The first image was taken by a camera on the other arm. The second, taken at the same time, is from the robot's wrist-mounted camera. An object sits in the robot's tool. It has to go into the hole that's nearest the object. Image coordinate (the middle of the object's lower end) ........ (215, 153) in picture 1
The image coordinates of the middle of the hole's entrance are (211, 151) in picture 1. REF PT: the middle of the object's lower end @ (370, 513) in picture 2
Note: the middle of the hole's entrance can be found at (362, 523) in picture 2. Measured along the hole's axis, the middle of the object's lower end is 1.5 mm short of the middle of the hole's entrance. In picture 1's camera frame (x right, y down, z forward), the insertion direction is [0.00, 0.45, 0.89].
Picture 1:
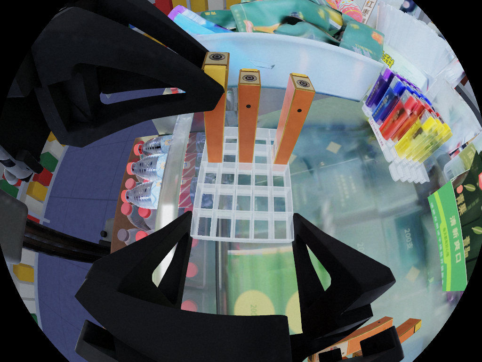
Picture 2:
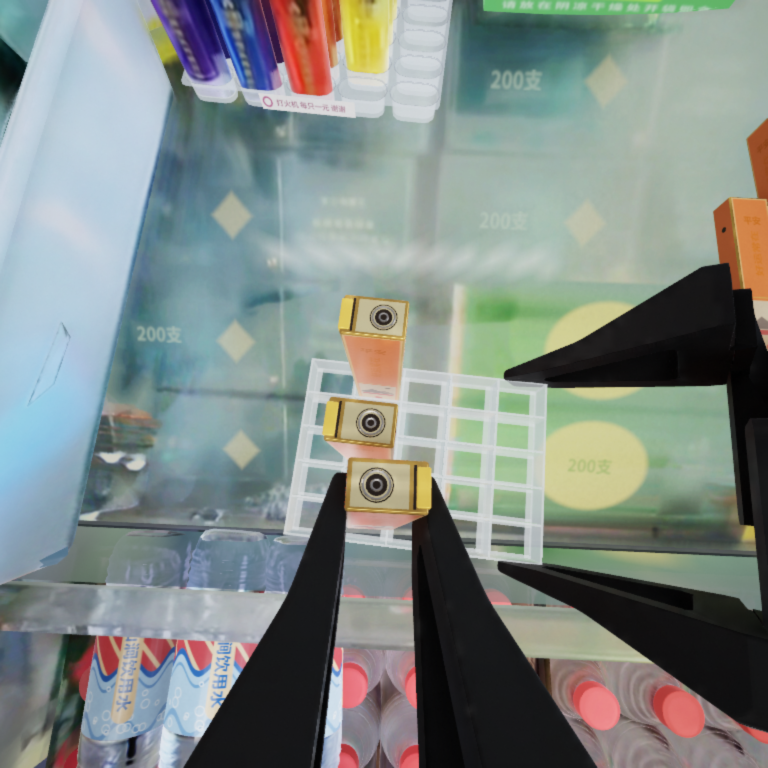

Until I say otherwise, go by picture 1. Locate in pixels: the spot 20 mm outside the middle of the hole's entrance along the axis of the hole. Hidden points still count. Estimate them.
(207, 135)
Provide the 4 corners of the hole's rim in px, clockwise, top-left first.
(205, 143), (220, 143), (218, 161), (202, 161)
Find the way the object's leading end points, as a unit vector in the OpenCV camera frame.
[-0.12, 0.38, 0.92]
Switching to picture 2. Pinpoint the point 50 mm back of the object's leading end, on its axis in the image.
(378, 500)
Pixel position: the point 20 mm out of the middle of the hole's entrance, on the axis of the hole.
(359, 527)
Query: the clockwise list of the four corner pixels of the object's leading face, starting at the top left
(348, 497), (393, 499), (392, 530), (346, 528)
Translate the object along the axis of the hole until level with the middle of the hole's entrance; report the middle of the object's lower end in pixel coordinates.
(370, 513)
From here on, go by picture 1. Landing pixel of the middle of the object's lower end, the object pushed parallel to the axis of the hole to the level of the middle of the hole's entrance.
(215, 154)
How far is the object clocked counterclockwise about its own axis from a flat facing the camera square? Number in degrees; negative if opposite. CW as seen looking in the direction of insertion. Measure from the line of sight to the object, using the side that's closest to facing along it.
-4
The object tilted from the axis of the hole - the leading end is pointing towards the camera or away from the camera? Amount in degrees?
Away, 6°
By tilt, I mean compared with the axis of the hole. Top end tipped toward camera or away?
toward
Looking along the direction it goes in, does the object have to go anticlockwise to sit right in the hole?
No
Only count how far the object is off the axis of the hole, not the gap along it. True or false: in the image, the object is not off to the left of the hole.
True
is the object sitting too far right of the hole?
yes
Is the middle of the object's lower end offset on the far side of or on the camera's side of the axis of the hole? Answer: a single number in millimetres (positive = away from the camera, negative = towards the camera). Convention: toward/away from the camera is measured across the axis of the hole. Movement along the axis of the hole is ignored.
-4
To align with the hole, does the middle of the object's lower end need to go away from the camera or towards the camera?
Away
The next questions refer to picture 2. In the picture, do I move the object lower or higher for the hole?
Move it lower in the picture.
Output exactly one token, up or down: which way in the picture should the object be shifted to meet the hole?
down
